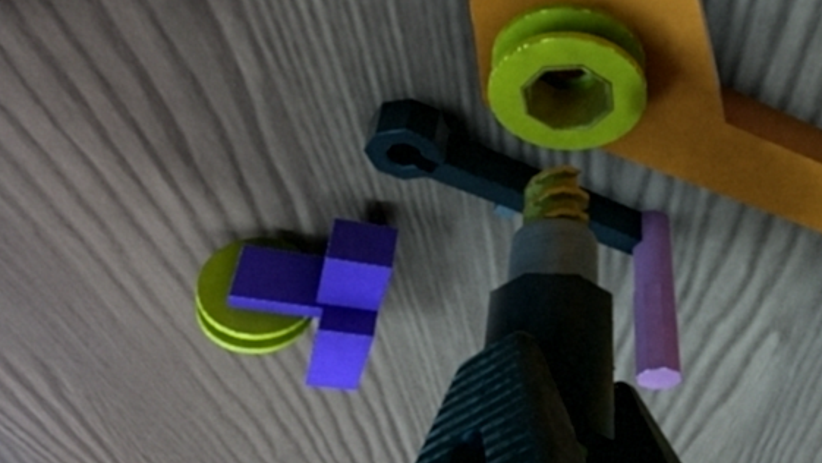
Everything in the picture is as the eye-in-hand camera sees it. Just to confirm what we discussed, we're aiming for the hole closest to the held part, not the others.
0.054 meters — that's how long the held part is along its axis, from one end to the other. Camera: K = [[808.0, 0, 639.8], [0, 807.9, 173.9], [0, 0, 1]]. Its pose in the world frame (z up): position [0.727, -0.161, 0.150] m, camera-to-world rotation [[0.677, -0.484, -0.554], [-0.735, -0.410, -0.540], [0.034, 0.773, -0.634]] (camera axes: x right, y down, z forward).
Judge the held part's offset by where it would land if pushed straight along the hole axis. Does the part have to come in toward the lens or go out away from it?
out
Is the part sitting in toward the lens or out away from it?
in
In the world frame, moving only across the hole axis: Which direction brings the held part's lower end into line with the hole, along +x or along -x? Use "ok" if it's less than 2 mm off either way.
ok
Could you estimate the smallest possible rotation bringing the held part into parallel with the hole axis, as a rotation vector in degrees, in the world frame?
[1, 0, 0]
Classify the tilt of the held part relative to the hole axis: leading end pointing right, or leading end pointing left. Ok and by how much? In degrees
0°
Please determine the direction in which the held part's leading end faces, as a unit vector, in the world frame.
[0.00, -0.01, -1.00]
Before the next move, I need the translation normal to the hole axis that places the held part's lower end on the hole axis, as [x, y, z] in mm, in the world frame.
[-1.4, -2.9, 0.0]
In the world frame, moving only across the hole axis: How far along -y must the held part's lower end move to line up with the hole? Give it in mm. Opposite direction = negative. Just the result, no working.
3
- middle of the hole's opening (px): (567, 100)
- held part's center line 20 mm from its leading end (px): (553, 266)
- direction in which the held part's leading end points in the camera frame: [-0.03, -0.77, 0.64]
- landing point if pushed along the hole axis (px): (561, 90)
